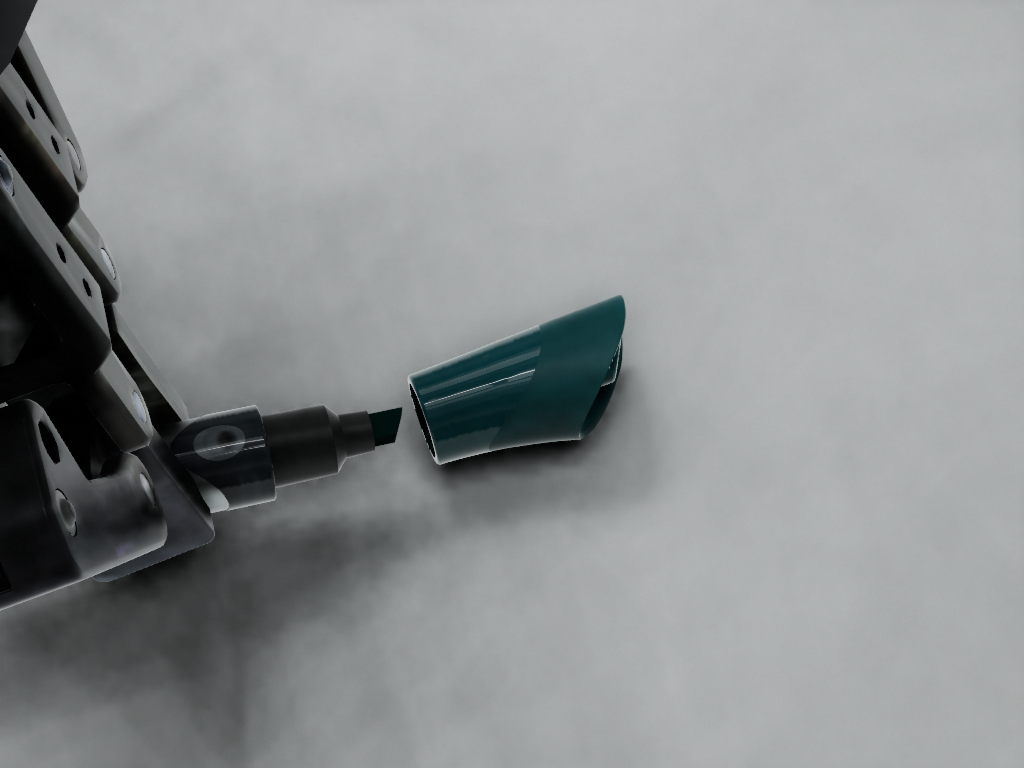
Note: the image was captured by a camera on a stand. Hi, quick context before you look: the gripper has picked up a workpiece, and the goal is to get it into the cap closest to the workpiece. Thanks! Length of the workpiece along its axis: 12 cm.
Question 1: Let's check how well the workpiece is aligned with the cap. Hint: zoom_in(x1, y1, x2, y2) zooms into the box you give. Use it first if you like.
zoom_in(210, 300, 470, 560)
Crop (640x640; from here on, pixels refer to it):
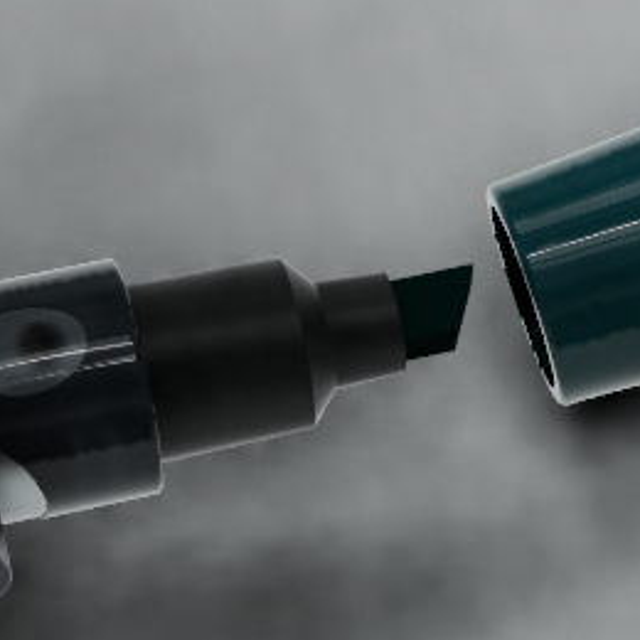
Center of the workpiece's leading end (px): (477, 293)
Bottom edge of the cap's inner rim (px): (554, 388)
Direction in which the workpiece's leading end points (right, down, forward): [0.96, -0.20, 0.19]
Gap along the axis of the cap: 3.3 mm
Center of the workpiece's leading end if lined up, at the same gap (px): (478, 311)
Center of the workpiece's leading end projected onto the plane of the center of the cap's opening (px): (522, 278)
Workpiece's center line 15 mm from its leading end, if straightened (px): (272, 363)
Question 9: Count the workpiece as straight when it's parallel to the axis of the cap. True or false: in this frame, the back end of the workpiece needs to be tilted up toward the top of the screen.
False
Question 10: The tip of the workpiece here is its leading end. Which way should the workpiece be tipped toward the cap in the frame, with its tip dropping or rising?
rising
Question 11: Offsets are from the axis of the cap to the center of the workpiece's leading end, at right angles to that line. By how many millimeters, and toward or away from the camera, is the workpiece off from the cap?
4.6 mm toward the camera.
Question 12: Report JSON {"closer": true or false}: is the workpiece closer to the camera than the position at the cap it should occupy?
{"closer": true}
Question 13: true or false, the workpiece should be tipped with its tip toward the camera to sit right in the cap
true
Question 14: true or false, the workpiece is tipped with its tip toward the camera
false
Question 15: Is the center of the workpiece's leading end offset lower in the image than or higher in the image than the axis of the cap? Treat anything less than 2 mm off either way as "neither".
neither
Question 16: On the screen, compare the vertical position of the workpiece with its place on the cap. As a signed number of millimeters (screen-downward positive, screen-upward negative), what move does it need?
+1.2 mm
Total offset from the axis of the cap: 4.7 mm
